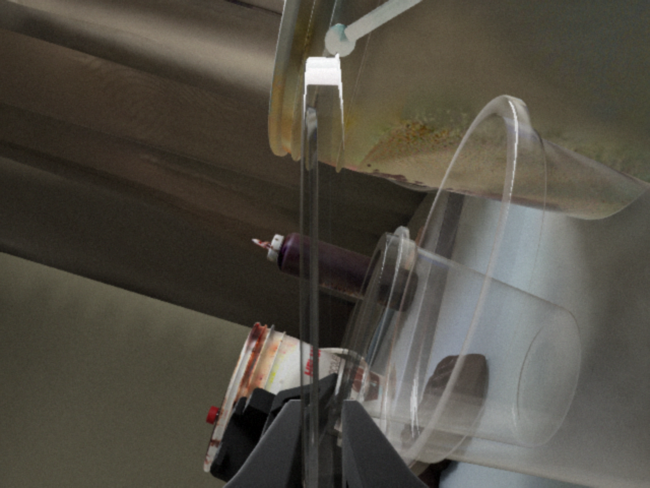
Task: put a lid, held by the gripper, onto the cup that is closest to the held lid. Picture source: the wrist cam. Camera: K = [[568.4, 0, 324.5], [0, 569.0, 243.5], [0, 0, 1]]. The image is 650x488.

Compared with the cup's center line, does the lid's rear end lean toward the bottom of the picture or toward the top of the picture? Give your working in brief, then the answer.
Leading end at (335, 296)
10 mm back along its center line: (298, 296)
If it were straight, that would be at (300, 285)
The difference has a component of 10.8 px toward the bottom of the picture
At about 3.69 px/mm, that's 10.8 / 3.69 = 2.9 mm
Its rear end leans asin(2.9 / 10) = 17° that way, so its leading end points toward the top of the picture
Answer: down

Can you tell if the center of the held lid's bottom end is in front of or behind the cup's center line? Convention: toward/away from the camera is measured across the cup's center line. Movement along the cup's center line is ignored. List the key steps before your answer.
Leading end at (335, 296), cup at (435, 280)
Gap along the axis ≈ 29.6 mm
Pushed straight on, it lands at (440, 328)
Its miss has a component of 18.1 px toward the viewer
Scale that way ≈ 0.7 px/mm
Offset = 18.1 / 0.7 = 25.9 mm
Answer: in front

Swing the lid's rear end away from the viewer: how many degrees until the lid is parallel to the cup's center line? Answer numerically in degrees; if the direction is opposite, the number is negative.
+1

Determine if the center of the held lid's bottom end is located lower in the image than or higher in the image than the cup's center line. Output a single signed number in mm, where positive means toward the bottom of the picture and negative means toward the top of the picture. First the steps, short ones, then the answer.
Leading end at (335, 296), cup at (435, 280)
Gap along the axis ≈ 29.6 mm
Pushed straight on, it lands at (440, 328)
Its miss has a component of 43.8 px toward the bottom of the picture
Scale that way ≈ 3.4 px/mm
Offset = 43.8 / 3.4 = 12.9 mm
Answer: +12.9

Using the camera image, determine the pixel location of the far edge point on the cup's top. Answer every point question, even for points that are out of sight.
(407, 277)

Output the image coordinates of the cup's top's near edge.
(489, 286)

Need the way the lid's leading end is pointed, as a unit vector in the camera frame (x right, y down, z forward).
[1.00, 0.00, 0.01]

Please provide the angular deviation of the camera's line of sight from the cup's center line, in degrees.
79

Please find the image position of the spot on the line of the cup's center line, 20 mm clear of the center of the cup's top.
(374, 262)

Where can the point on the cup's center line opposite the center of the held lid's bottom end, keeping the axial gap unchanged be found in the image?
(345, 253)
